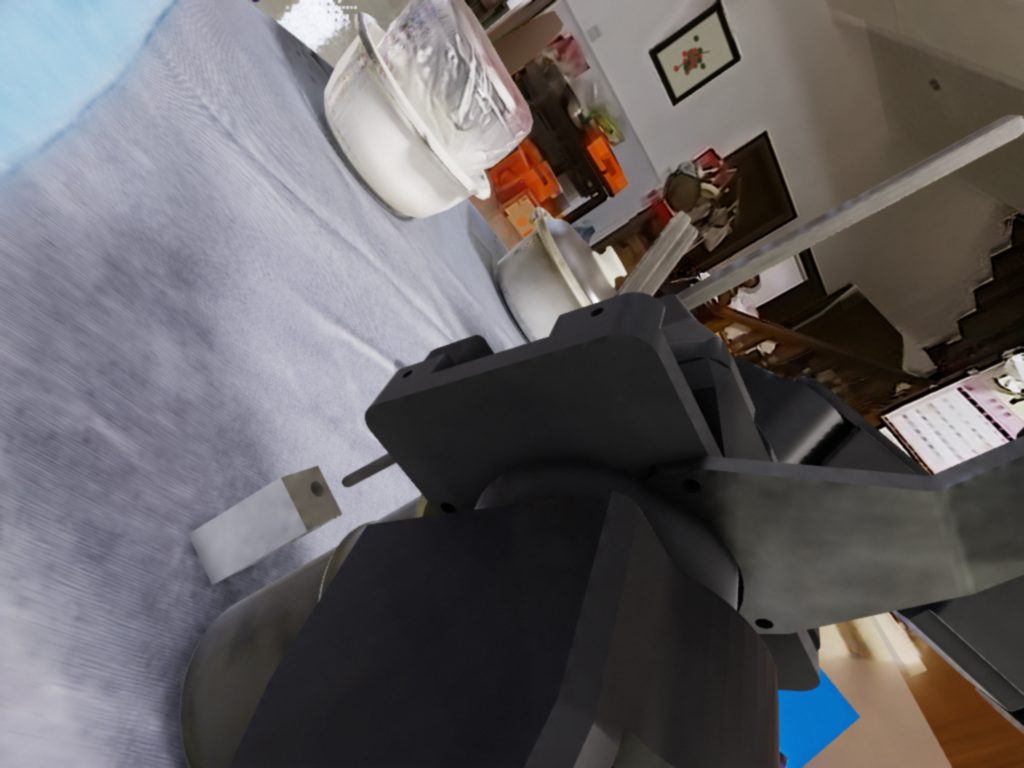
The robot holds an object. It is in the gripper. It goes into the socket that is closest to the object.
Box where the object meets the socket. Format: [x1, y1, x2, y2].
[290, 420, 420, 550]
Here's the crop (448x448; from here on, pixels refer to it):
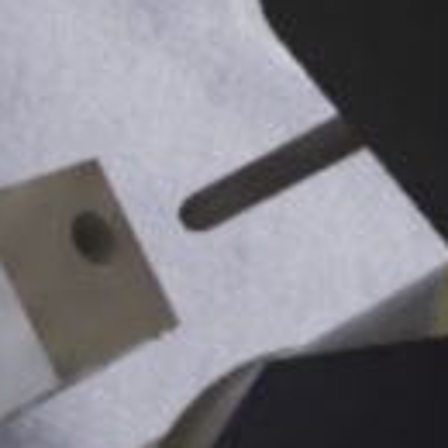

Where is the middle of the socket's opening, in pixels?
(94, 238)

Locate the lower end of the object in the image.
(187, 219)

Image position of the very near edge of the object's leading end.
(178, 224)

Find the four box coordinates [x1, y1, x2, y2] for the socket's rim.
[71, 211, 117, 265]

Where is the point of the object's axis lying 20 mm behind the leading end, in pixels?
(338, 138)

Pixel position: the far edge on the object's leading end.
(196, 213)

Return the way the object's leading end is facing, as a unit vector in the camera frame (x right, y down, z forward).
[-0.87, 0.47, 0.18]

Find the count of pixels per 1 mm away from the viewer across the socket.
6.1

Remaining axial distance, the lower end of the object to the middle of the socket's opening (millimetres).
7.3 mm

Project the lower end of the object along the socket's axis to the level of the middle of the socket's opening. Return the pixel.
(138, 247)

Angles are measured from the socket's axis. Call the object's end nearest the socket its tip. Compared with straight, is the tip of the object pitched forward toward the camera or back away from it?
The tip is pitched forward toward the camera.

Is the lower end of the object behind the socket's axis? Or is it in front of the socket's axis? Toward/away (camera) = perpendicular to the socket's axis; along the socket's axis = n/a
behind

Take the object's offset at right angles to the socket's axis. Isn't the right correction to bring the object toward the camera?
Yes

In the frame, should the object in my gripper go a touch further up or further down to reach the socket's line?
up

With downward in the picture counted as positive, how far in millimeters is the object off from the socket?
+3.3 mm
